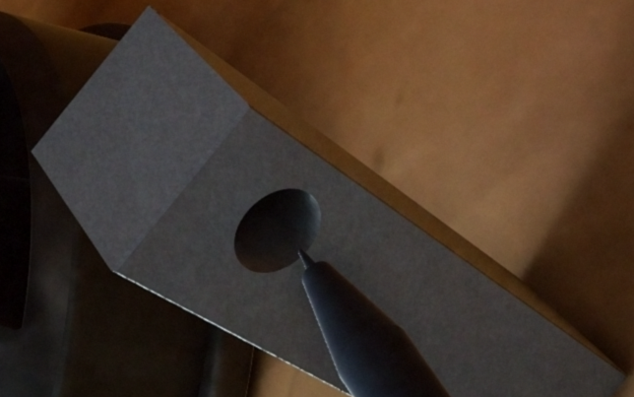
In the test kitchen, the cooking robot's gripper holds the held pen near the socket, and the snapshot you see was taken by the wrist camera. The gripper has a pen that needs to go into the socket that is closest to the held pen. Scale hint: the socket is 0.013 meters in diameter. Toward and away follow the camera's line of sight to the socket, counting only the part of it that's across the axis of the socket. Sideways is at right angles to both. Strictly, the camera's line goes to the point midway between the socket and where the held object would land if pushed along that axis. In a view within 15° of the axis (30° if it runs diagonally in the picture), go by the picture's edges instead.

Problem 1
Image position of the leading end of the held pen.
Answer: [299, 249]
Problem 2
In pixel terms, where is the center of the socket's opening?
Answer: [278, 231]
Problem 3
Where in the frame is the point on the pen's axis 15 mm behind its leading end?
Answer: [353, 327]
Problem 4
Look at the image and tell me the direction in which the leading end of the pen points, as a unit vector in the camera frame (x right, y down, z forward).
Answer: [-0.41, -0.50, 0.76]
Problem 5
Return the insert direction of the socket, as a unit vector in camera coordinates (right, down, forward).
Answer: [-0.47, -0.44, 0.76]
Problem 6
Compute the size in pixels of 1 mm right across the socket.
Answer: 7.6
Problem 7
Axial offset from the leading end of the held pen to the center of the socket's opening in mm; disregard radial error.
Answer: 10.5 mm
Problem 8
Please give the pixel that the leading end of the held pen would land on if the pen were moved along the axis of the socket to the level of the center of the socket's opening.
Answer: [261, 206]
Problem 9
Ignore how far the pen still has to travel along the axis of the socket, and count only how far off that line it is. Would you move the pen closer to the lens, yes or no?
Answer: No
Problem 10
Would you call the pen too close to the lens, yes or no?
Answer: Yes
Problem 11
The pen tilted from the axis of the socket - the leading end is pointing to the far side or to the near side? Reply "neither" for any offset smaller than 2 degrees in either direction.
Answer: neither
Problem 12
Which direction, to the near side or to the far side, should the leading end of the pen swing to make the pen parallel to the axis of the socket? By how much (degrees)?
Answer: 0 degrees
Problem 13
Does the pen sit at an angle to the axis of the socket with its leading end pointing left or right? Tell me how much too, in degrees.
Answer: 5 degrees right
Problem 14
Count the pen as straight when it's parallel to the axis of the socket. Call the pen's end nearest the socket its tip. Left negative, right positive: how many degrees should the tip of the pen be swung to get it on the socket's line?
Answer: -5°
